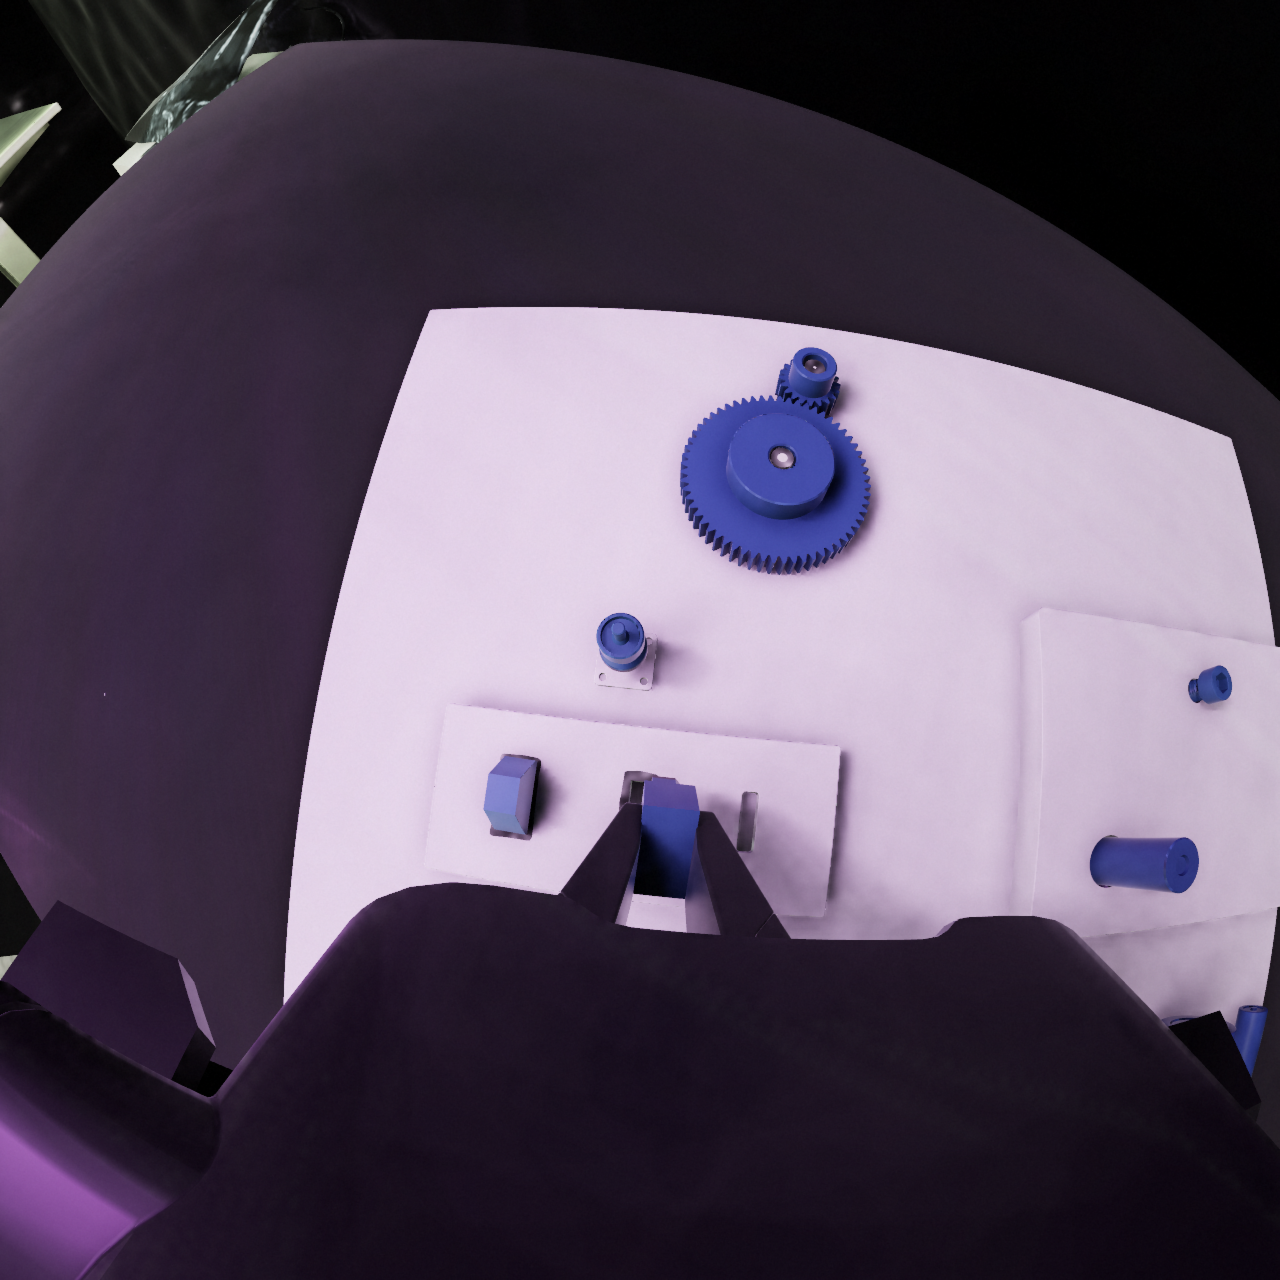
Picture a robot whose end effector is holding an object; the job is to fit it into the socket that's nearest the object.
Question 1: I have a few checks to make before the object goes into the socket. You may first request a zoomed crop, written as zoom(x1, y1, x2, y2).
zoom(610, 730, 740, 860)
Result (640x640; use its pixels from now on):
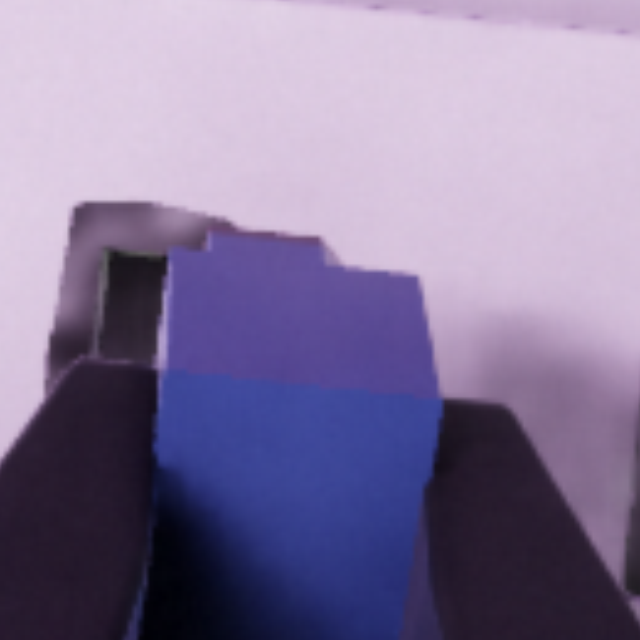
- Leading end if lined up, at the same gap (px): [155, 419]
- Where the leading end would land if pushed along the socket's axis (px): [265, 383]
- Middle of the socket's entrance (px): [167, 413]
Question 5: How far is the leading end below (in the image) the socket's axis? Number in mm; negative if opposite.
-1.7
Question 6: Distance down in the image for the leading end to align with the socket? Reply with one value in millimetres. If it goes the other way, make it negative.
1.7
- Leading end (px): [264, 386]
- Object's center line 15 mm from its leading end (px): [268, 502]
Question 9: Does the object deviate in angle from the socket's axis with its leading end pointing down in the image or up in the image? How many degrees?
21° up
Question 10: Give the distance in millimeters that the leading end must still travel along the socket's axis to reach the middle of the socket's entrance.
Can't tell exactly when looking along the axis: roughly 9 to 28 mm. A look from the side would help.
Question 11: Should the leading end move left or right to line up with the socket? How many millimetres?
5.5 mm left
